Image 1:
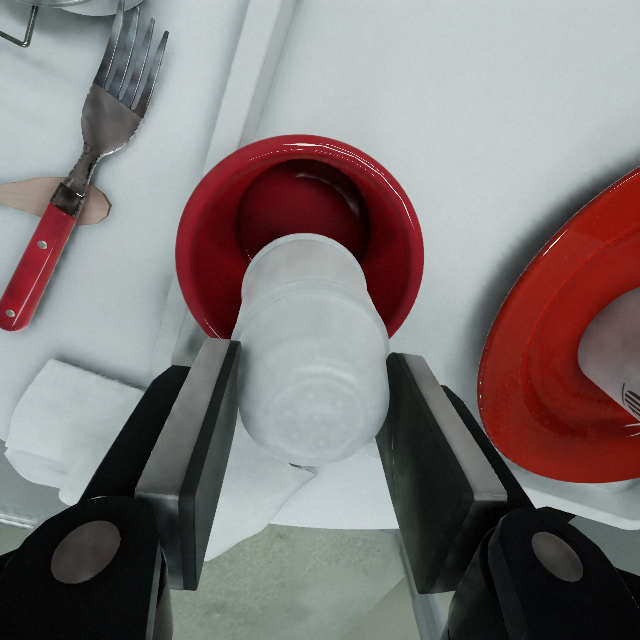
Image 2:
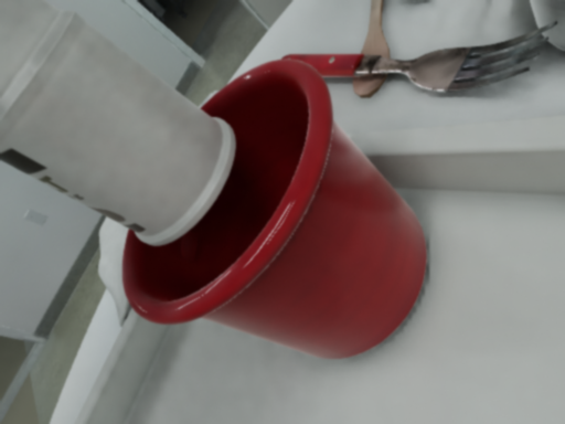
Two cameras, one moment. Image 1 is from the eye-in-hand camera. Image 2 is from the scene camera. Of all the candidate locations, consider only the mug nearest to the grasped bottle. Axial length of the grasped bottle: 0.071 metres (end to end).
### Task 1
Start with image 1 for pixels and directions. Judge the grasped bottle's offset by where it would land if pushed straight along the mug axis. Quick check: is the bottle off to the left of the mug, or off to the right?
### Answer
It's off to the right.
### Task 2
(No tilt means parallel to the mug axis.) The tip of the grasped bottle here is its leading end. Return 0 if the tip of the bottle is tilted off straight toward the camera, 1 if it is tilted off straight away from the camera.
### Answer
1
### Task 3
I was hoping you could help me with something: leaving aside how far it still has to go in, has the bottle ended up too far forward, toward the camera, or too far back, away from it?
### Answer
back
